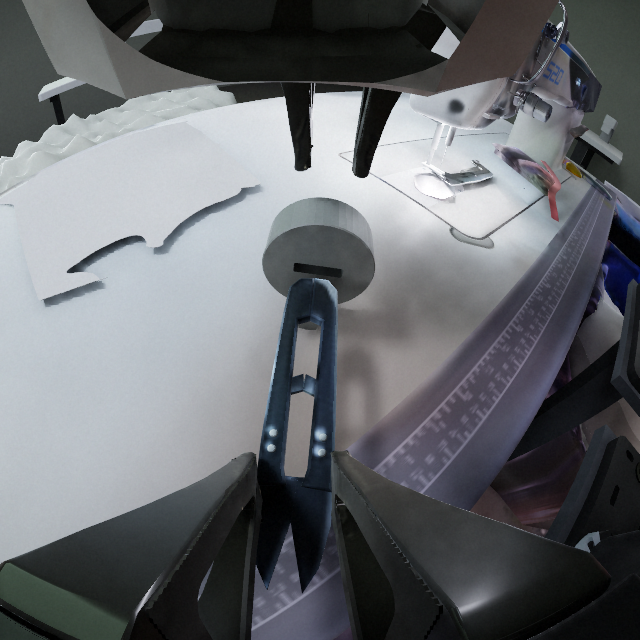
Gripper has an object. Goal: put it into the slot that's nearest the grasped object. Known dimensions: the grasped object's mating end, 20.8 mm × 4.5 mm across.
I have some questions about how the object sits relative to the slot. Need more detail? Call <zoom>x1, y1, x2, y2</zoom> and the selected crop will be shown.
<zoom>220, 220, 420, 420</zoom>
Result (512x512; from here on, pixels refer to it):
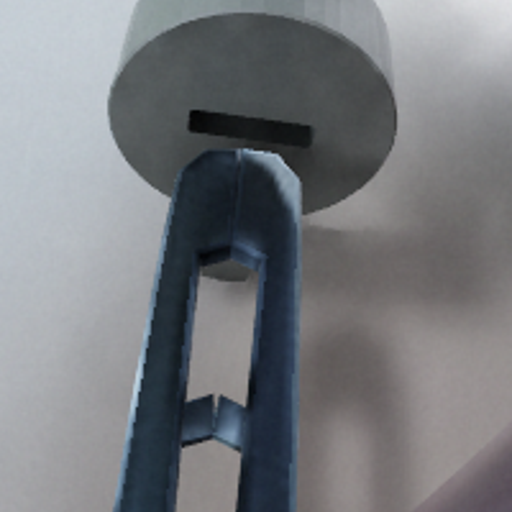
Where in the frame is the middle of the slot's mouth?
(251, 128)
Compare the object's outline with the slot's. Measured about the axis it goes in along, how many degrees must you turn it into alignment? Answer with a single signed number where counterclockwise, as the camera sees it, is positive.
-5 degrees
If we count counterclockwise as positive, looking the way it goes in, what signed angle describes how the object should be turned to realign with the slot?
-5°
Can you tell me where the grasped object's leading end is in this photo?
(241, 156)
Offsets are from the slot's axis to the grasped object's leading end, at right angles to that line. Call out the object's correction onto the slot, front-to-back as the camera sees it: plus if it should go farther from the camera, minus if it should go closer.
-2.9 mm
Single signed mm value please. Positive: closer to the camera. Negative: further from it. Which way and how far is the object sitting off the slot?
-2.9
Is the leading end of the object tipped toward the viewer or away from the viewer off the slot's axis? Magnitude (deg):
0 degrees
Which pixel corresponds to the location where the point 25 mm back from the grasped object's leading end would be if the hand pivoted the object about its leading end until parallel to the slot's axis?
(230, 276)
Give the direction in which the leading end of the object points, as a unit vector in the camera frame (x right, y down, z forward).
[0.06, -0.79, 0.61]
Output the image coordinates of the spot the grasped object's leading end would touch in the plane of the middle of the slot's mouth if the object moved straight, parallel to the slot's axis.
(242, 140)
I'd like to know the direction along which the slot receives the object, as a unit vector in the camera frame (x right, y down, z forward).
[0.06, -0.79, 0.61]
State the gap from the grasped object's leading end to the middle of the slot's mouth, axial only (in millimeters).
3.9
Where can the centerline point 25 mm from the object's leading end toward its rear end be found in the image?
(229, 275)
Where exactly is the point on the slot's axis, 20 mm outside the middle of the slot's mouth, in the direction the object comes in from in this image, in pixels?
(243, 219)
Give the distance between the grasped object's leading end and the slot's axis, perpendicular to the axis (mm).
3.2
